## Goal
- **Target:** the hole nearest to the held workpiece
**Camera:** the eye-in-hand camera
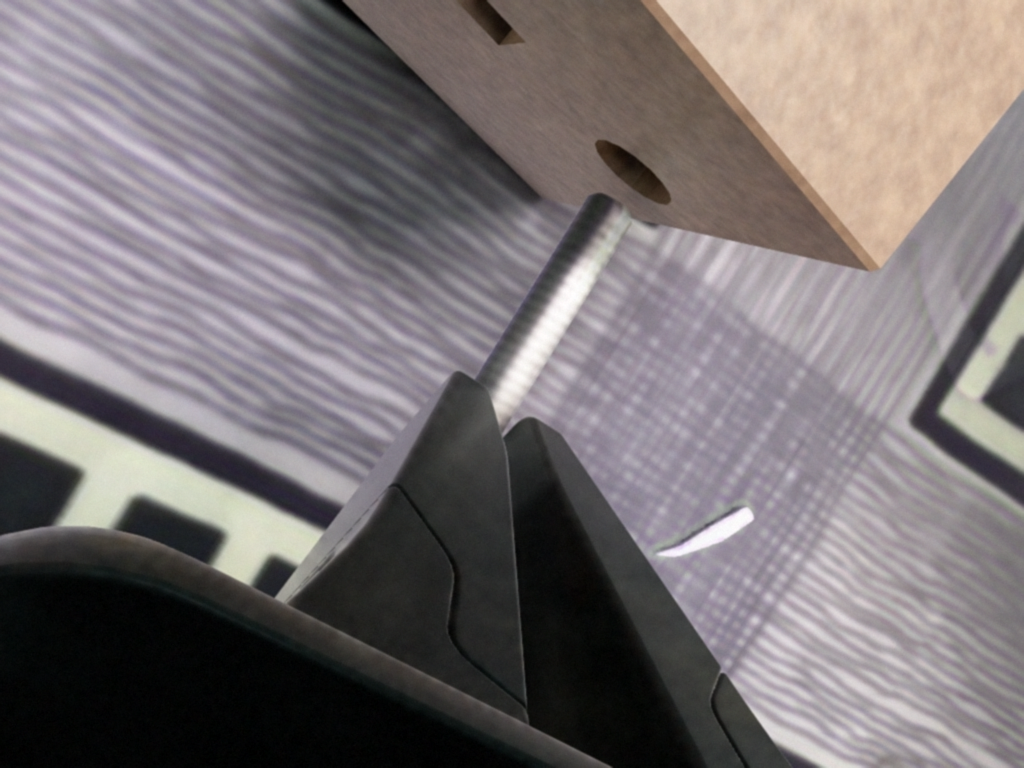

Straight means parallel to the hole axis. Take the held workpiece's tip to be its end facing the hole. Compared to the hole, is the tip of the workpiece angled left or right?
Left.

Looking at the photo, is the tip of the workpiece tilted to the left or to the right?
To the left.

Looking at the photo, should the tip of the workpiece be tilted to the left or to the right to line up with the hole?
To the right.

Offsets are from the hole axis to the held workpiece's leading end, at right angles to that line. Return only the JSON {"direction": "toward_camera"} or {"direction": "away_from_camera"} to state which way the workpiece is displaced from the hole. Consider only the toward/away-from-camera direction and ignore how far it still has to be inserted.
{"direction": "away_from_camera"}

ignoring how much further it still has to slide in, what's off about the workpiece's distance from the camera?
it's too far

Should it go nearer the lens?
Yes
